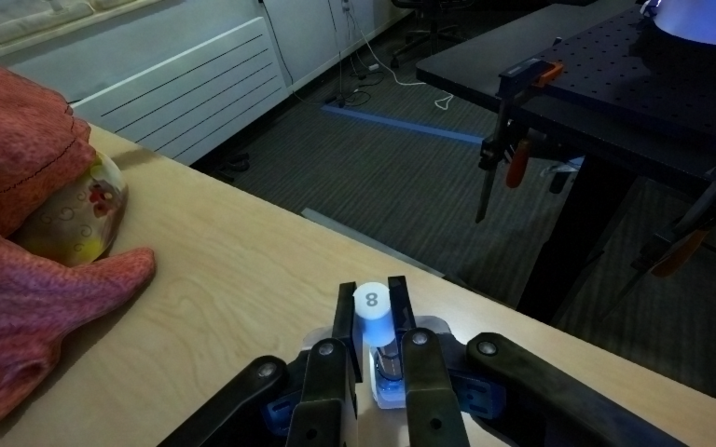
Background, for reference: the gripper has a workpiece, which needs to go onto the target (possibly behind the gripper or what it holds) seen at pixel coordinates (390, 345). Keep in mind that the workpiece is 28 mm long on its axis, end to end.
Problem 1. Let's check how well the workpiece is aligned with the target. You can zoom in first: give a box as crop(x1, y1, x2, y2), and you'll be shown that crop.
crop(310, 280, 420, 390)
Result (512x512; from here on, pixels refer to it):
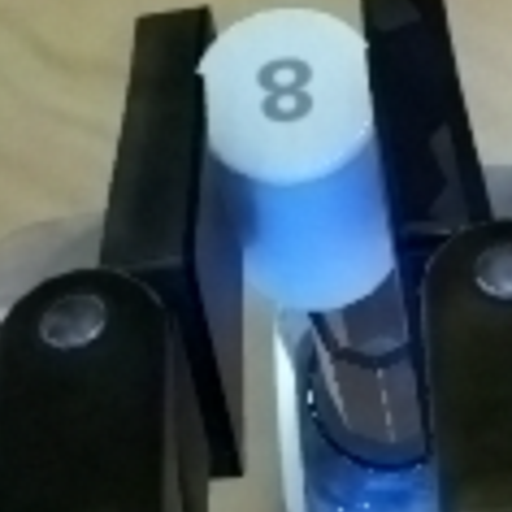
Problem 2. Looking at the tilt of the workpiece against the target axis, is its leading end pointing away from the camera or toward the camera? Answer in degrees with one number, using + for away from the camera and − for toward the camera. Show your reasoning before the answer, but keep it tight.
If it were straight, the workpiece would be seen about 24° from end-on
It's seen about 24° from end-on
Its tail end leans 24 - 24 = 0°
=> 0
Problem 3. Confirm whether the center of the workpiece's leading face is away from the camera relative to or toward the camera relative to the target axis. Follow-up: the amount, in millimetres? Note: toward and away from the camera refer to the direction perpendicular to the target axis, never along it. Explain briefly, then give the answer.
Leading end at (316, 223), target at (371, 304)
Gap along the axis ≈ 11.6 mm
Pushed straight on, it lands at (327, 268)
Its miss has a component of 44.1 px away from the camera
Scale that way ≈ 9.43 px/mm
Offset = 44.1 / 9.43 = 4.7 mm
=> away, 4.7 mm
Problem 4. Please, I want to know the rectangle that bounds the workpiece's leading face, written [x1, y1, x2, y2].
[229, 141, 405, 311]
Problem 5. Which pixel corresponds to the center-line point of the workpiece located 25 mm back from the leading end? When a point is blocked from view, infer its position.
(289, 103)
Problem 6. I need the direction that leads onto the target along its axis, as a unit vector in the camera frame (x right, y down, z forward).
[0.15, 0.67, 0.73]
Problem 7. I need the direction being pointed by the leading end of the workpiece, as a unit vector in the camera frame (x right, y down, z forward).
[0.14, 0.67, 0.73]
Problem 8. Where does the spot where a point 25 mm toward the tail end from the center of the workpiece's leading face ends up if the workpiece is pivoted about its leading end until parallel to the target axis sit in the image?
(288, 104)
